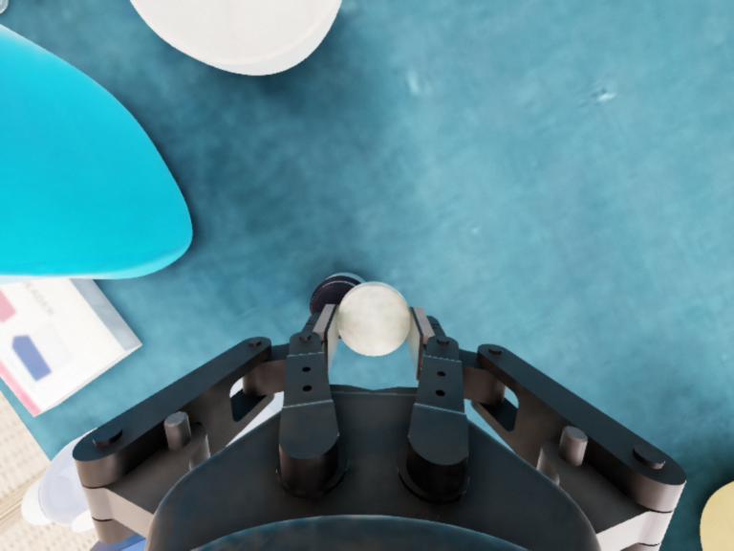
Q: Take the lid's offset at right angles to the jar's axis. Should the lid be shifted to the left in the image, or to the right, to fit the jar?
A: It should be shifted to the left.
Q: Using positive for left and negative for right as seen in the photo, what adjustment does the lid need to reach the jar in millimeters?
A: +20.5 mm
